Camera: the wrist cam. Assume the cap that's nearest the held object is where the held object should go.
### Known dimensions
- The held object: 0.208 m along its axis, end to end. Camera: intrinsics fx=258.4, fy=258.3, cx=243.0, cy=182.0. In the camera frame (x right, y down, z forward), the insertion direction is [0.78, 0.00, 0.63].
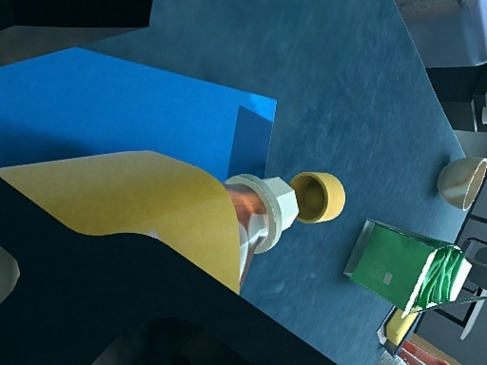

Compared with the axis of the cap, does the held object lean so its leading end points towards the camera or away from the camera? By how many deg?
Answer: Away, 3 degrees

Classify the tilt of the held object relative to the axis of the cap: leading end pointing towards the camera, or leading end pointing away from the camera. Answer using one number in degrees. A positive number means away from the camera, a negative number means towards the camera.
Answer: 3

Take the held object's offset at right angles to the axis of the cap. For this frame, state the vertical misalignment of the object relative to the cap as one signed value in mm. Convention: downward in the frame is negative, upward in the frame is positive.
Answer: -1.4 mm

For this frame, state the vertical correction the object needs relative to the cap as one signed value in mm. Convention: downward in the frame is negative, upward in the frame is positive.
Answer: +1.4 mm

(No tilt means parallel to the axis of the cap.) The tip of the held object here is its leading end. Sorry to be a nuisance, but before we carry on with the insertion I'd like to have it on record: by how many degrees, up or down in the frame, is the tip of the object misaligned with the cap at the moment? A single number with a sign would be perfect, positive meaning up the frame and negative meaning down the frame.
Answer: +13°

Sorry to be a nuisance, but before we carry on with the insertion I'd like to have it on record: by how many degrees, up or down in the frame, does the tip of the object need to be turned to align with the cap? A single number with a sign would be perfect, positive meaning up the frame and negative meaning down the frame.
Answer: -13°

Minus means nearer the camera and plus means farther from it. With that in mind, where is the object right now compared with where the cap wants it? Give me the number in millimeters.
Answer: -11.7 mm

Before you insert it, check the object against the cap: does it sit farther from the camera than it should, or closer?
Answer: Closer
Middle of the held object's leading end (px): (276, 202)
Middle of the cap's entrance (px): (305, 197)
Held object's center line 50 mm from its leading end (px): (181, 243)
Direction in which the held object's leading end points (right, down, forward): [0.71, -0.22, 0.67]
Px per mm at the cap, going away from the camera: 1.4
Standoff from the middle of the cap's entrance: 37.0 mm
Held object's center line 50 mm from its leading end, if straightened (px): (172, 209)
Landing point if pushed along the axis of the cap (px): (323, 199)
